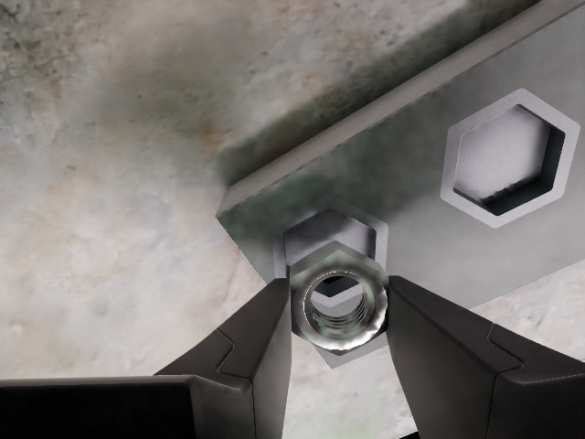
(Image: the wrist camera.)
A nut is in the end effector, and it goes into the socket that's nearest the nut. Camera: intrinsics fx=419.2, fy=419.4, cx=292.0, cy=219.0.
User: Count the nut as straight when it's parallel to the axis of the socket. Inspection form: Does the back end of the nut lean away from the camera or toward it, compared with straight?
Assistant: The back end leans 15° toward the camera.
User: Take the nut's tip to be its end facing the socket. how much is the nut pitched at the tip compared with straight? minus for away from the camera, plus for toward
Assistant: -15°
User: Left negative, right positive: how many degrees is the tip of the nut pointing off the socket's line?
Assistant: -3°
